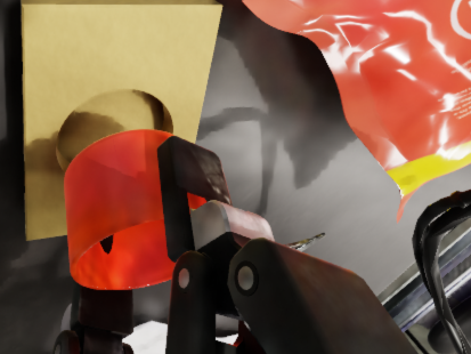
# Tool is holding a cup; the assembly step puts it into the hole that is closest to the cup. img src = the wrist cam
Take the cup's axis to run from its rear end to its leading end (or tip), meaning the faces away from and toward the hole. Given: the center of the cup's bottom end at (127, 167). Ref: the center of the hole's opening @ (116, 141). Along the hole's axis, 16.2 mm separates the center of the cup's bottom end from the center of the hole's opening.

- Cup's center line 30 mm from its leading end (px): (147, 244)
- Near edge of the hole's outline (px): (97, 94)
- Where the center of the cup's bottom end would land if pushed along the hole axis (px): (117, 141)
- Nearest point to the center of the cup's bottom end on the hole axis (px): (126, 167)

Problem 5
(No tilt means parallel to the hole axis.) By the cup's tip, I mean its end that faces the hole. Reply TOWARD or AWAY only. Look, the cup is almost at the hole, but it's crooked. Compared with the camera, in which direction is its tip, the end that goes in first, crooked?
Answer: TOWARD

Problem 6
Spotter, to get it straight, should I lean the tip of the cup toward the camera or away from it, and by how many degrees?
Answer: Away from the camera, 13.3°

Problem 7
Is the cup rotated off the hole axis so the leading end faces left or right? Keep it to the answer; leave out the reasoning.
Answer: Right
